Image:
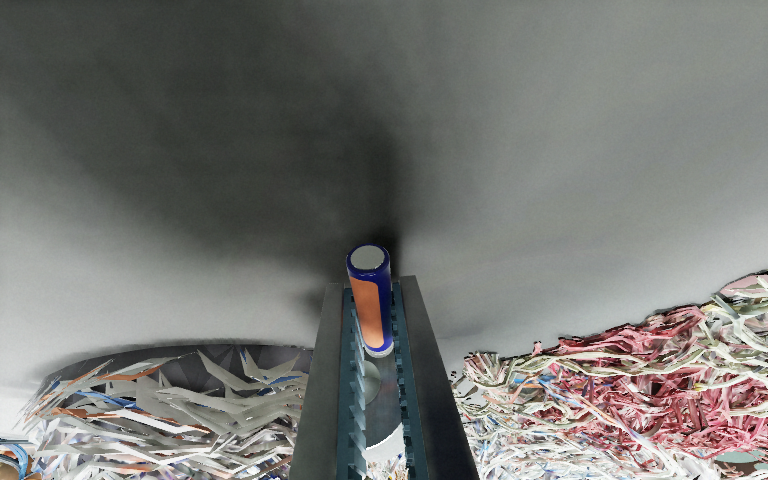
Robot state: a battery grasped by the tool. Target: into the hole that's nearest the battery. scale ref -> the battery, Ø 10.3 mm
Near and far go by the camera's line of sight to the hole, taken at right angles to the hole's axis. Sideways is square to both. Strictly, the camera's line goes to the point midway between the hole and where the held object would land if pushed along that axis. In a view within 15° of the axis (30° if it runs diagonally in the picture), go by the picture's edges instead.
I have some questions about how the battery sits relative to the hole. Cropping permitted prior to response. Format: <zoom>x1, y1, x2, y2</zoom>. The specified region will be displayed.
<zoom>270, 270, 470, 470</zoom>
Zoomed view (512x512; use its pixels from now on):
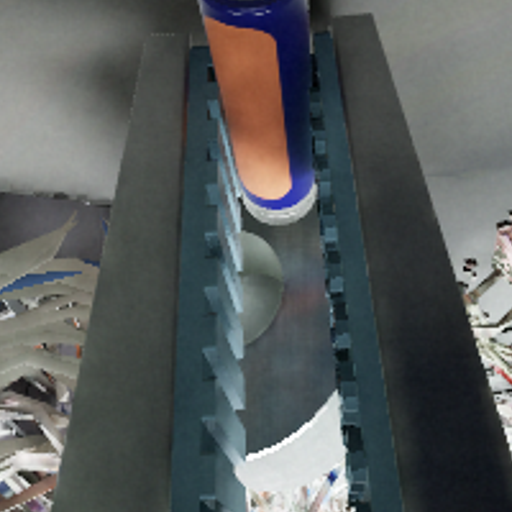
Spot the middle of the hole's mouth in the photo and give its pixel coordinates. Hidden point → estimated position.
(230, 286)
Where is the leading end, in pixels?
(280, 191)
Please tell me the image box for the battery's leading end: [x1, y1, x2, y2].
[243, 157, 316, 229]
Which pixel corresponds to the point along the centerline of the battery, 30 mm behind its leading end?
(262, 61)
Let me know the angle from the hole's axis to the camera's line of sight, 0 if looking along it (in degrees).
19.6 degrees
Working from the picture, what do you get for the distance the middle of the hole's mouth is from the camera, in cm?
9.4 cm
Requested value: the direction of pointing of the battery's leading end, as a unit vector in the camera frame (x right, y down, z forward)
[0.05, 0.74, 0.67]
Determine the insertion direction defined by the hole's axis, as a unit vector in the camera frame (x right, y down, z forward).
[0.13, 0.70, 0.70]
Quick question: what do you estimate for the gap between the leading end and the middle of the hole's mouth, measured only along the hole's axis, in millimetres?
1.0 mm
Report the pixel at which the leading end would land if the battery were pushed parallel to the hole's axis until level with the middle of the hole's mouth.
(281, 194)
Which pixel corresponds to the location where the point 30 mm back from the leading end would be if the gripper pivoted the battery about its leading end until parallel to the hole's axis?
(239, 75)
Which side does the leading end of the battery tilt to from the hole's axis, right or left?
left
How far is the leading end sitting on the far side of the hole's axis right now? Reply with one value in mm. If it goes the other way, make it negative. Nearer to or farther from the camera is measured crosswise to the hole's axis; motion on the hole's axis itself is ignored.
+7.0
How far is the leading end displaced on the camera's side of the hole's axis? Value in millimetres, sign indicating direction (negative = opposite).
-7.0
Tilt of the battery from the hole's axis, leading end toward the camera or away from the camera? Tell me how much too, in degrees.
toward, 0.6 degrees
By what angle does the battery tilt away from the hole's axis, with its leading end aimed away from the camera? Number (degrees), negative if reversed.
-0.6
